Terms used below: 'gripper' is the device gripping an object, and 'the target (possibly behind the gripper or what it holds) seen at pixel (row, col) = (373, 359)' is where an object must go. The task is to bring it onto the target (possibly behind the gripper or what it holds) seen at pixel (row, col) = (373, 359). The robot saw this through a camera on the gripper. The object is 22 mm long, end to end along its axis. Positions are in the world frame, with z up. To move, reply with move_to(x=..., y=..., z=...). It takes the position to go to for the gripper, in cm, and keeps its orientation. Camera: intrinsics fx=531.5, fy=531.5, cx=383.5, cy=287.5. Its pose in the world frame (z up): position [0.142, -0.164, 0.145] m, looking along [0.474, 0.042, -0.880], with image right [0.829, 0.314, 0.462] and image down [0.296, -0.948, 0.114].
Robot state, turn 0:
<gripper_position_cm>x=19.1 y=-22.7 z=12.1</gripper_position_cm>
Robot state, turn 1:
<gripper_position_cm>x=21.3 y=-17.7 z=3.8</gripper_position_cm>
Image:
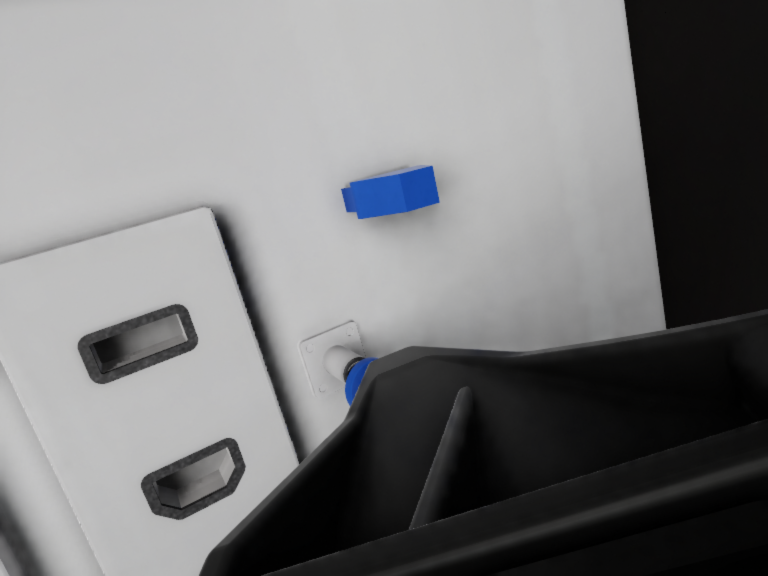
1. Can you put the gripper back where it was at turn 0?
move_to(x=19.1, y=-22.7, z=12.1)
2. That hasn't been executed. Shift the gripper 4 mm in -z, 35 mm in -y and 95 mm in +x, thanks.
move_to(x=30.8, y=-21.2, z=3.4)
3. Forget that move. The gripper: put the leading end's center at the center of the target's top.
move_to(x=21.1, y=-17.5, z=3.4)
